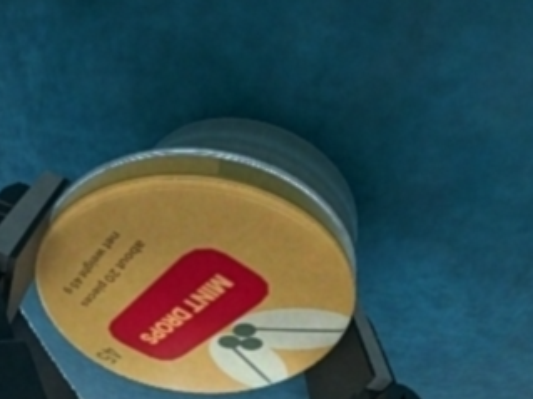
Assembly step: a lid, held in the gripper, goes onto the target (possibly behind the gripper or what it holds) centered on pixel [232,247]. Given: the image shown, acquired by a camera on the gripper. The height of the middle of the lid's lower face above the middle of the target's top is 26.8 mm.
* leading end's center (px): (194,289)
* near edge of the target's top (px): (271,151)
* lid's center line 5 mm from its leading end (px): (192,304)
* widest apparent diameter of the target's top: 242 px
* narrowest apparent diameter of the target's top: 169 px
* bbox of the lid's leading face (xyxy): [41, 147, 355, 371]
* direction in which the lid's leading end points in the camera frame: [0.08, -0.62, 0.78]
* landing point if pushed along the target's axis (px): (223,217)
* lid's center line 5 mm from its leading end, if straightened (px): (187,304)
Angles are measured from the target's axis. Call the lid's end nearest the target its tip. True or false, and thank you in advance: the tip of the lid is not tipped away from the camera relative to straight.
False
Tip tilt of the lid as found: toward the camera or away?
As found, the tip is tilted 8° away from the camera.
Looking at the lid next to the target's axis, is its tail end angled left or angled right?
right
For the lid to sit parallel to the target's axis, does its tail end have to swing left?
yes
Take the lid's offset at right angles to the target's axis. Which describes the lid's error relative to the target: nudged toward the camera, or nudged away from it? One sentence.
It's nudged toward the camera.
